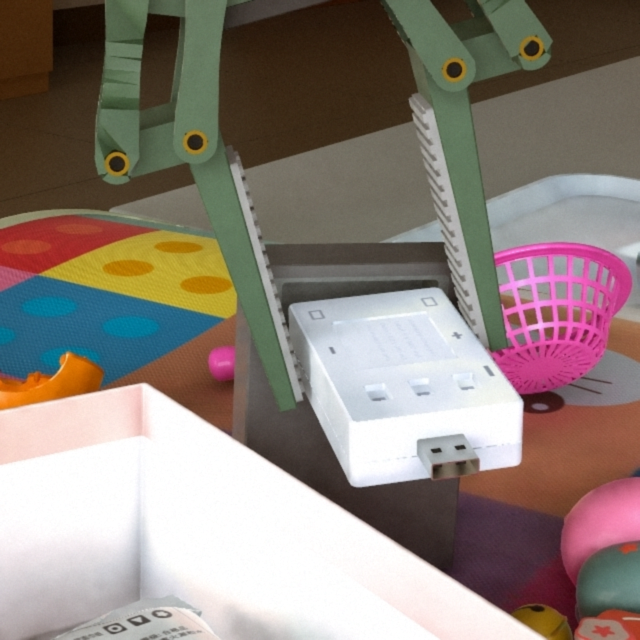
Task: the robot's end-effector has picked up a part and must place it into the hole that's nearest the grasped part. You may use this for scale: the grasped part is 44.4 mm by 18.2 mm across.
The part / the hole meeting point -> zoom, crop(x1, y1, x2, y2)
crop(240, 230, 510, 500)
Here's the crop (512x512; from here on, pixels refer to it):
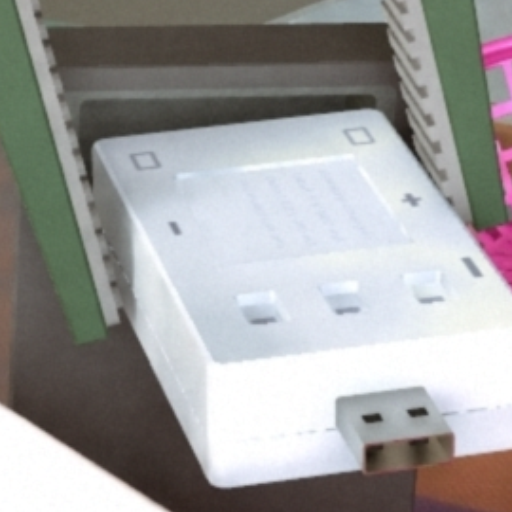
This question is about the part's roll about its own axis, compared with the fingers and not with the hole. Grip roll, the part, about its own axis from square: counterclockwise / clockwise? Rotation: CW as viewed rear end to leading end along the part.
Clockwise
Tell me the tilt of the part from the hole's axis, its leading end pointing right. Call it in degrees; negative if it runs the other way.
-1
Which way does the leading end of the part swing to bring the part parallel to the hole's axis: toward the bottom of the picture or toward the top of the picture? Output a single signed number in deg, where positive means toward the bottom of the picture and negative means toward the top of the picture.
5
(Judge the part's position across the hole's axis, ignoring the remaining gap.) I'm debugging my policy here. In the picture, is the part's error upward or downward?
Downward
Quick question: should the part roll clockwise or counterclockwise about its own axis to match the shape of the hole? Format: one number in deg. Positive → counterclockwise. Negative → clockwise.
-5
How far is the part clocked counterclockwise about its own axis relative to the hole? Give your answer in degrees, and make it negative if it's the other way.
5
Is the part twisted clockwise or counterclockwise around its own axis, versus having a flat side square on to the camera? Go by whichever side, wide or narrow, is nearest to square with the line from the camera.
Clockwise
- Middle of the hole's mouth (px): (226, 158)
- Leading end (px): (235, 176)
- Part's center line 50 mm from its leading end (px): (328, 328)
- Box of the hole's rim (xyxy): [74, 94, 377, 222]
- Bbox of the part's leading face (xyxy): [89, 104, 378, 248]
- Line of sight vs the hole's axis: 23 degrees
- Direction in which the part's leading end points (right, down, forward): [-0.23, -0.41, 0.88]
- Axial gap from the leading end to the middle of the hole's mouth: 4 mm
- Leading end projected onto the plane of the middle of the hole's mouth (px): (229, 168)
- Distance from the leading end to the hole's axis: 2 mm
